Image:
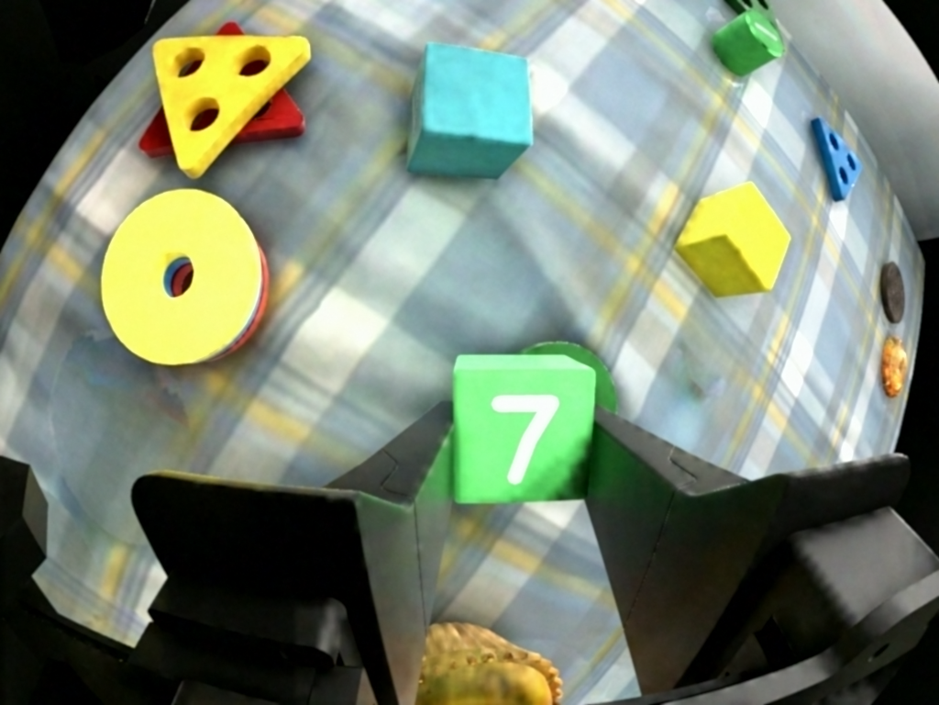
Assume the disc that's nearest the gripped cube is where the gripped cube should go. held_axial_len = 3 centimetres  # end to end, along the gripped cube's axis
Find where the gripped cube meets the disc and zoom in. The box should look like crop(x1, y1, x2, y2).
crop(220, 190, 680, 650)
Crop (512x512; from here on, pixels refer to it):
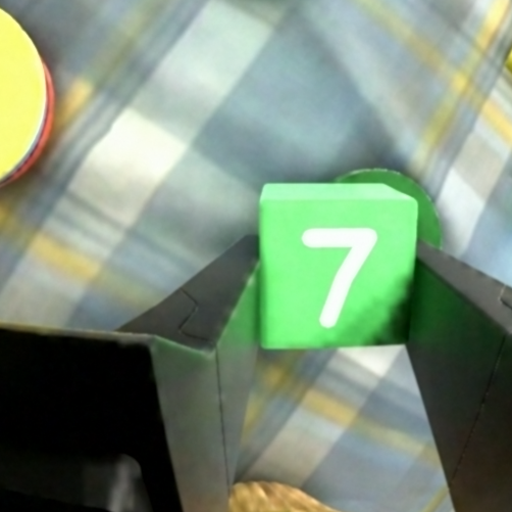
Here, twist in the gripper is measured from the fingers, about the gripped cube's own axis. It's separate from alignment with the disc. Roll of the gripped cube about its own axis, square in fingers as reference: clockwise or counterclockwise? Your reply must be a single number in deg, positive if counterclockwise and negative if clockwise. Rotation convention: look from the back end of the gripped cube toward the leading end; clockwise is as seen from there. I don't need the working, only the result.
+1
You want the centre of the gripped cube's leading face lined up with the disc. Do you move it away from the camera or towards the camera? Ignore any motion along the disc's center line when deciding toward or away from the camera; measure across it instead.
Away
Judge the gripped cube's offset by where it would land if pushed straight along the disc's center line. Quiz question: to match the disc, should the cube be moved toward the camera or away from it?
Away from it
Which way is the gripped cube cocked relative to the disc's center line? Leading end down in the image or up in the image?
Up
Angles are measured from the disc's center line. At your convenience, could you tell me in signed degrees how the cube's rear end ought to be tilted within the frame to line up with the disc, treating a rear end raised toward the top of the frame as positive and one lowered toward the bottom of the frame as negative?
+9°
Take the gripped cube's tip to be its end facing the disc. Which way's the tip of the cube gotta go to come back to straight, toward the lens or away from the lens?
Toward
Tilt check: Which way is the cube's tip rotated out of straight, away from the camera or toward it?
The tip is rotated 13° away from the camera.
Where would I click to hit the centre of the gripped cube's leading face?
(324, 243)
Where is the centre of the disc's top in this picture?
(378, 248)
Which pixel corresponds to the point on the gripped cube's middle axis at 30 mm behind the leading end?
(338, 278)
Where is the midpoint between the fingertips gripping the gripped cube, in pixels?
(320, 256)
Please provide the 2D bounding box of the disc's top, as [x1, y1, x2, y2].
[304, 169, 442, 323]
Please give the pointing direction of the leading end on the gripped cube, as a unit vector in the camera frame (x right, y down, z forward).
[0.00, -0.09, 1.00]
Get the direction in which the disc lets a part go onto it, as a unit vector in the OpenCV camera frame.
[-0.27, -0.01, 0.96]
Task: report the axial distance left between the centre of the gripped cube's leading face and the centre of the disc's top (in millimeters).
9.1 mm
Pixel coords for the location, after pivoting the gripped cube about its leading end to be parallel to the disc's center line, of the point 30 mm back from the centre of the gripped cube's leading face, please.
(379, 263)
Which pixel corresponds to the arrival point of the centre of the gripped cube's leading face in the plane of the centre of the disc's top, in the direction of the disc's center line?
(312, 239)
